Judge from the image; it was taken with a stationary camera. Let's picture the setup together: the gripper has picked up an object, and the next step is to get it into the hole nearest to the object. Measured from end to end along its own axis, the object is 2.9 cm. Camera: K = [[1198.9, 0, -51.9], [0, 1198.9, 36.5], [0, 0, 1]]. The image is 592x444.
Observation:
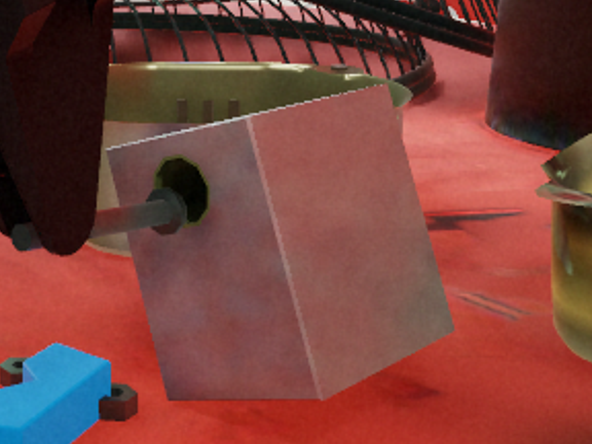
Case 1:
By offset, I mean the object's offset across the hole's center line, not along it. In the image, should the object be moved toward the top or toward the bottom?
Top
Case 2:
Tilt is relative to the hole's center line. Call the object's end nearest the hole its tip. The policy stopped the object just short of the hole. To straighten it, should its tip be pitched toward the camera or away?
Its tip should be pitched toward the camera.
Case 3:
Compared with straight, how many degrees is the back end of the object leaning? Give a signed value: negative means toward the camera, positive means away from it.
-2°
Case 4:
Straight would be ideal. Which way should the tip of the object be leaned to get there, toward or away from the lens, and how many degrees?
Toward the lens, 2°
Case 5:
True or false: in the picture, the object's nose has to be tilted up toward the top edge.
True
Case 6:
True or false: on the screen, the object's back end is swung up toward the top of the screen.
True
